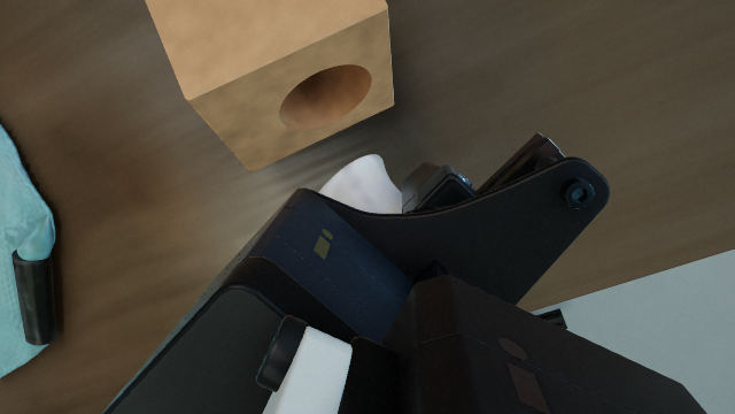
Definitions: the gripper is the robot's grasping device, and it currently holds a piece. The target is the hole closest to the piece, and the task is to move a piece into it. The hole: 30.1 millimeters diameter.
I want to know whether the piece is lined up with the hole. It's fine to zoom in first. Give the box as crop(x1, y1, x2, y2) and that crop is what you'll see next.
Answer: crop(240, 10, 460, 230)
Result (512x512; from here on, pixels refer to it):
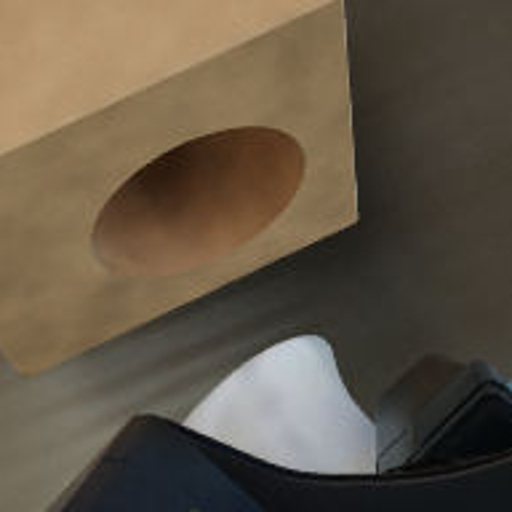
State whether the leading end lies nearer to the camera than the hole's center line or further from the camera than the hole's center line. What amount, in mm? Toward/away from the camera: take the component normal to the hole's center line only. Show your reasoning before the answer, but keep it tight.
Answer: Leading end at [245, 410], hole at [200, 207]
Gap along the axis ≈ 20.8 mm
Pushed straight in, it lands at [185, 288]
Its miss has a component of 65.4 px further from the camera
Scale that way ≈ 3.49 px/mm
Offset = 65.4 / 3.49 = 18.7 mm
Answer: 18.7 mm further
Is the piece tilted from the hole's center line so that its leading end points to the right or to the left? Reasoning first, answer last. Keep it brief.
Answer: Leading end at [245, 410]
10 mm back along its center line: [290, 462]
If it were straight, that would be at [275, 472]
The difference has a component of 17.5 px to the right
At about 7.29 px/mm, that's 17.5 / 7.29 = 2.4 mm
Its rear end leans asin(2.4 / 10) = 14° that way, so its leading end points to the left
Answer: left
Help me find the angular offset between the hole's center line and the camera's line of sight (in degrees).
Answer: 61
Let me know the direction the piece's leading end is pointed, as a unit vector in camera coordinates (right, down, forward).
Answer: [-0.63, -0.72, 0.28]
